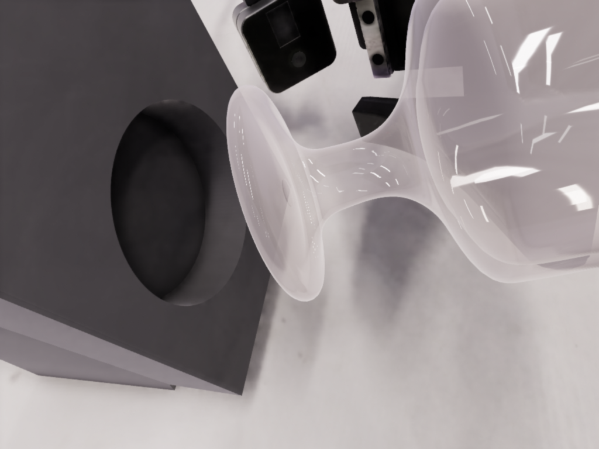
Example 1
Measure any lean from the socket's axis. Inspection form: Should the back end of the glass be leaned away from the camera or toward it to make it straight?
The back end should be leaned 9° toward the camera.
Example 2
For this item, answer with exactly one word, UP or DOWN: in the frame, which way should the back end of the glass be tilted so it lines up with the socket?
DOWN
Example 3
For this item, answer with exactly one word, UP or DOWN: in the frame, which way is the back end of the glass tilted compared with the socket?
UP
